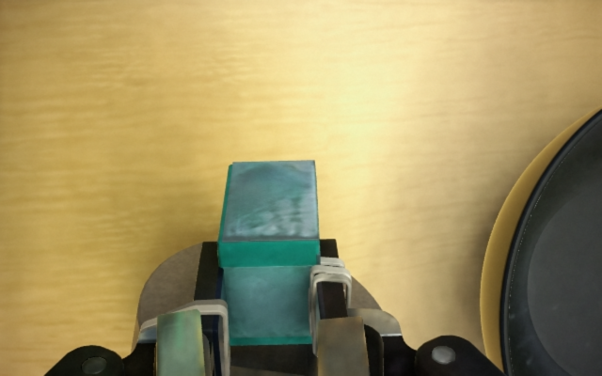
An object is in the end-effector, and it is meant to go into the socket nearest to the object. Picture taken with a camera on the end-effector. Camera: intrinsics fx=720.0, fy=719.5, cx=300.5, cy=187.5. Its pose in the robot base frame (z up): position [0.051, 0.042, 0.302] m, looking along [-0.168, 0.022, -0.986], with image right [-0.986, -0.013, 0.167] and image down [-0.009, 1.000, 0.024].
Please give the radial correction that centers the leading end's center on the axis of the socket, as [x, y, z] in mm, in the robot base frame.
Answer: [0.2, 0.0, 0.1]
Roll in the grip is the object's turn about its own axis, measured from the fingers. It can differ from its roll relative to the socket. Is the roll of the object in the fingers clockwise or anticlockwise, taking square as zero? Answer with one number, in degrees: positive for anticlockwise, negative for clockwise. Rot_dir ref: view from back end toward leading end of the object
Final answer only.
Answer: -1
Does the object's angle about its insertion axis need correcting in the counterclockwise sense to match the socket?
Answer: Yes.
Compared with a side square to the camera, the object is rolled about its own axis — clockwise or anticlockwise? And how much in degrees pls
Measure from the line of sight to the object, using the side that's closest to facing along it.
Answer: Clockwise, 3°
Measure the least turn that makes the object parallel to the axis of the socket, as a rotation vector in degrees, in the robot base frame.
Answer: [-2, -8, -13]
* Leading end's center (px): (276, 299)
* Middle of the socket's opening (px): (270, 318)
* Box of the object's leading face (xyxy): [228, 257, 321, 348]
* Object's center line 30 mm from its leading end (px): (271, 219)
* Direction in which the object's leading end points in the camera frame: [0.03, 0.84, 0.54]
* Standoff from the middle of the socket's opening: 7.7 mm
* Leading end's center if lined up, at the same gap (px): (275, 299)
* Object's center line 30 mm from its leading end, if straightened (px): (299, 221)
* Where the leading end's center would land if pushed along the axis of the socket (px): (270, 317)
